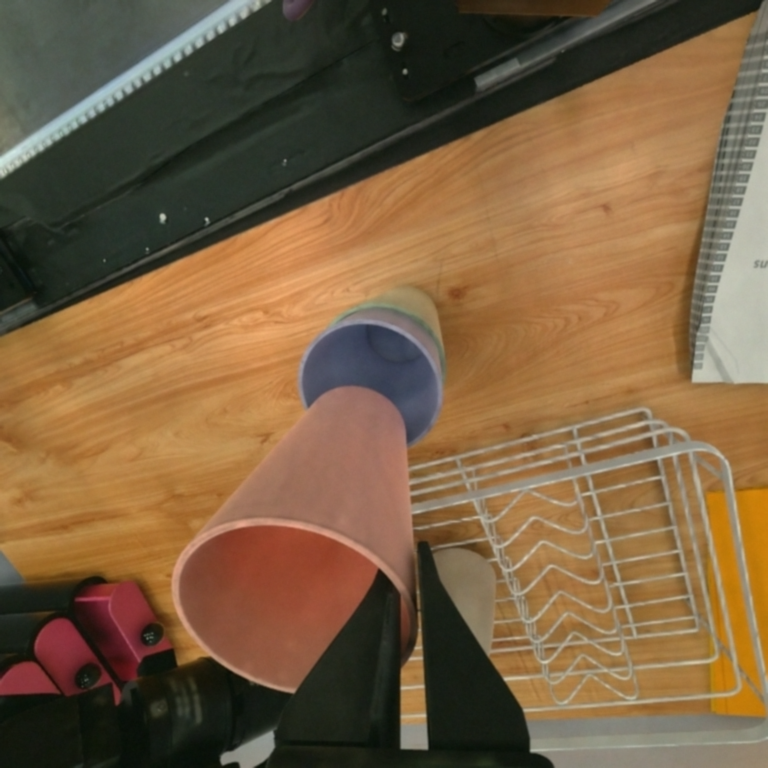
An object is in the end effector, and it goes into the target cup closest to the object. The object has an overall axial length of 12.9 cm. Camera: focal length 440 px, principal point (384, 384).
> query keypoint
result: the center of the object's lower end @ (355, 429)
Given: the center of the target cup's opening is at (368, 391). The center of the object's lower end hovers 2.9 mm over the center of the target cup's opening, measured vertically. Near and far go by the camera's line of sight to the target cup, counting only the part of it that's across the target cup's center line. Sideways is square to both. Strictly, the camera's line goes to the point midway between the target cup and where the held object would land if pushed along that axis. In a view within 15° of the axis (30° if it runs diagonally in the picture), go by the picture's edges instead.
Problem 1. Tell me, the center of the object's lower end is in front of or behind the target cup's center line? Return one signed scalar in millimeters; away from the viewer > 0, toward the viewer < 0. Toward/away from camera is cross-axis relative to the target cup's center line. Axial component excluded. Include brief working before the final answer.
Leading end at (355, 429), target cup at (368, 391)
Gap along the axis ≈ 2.9 mm
Pushed straight in, it lands at (357, 427)
Its miss has a component of 37.1 px away from the viewer
Scale that way ≈ 1.44 px/mm
Offset = 37.1 / 1.44 = 25.8 mm
Answer: 25.8
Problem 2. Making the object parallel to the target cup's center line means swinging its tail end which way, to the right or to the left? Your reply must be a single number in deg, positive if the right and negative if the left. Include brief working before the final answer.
Leading end at (355, 429)
50 mm back along its center line: (339, 479)
If it were straight, that would be at (333, 477)
The difference has a component of 6.8 px to the right
At about 1.96 px/mm, that's 6.8 / 1.96 = 3.5 mm
Its tail end leans asin(3.5 / 50) = 4° that way, so its leading end points to the left
Answer: -4
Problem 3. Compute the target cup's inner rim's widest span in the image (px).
139
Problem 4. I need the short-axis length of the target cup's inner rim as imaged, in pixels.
122
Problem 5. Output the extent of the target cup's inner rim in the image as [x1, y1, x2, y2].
[302, 324, 437, 451]
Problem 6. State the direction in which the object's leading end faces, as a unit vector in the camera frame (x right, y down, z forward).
[0.11, -0.42, 0.90]
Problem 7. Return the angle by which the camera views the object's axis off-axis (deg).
32
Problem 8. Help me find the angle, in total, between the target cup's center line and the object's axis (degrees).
4
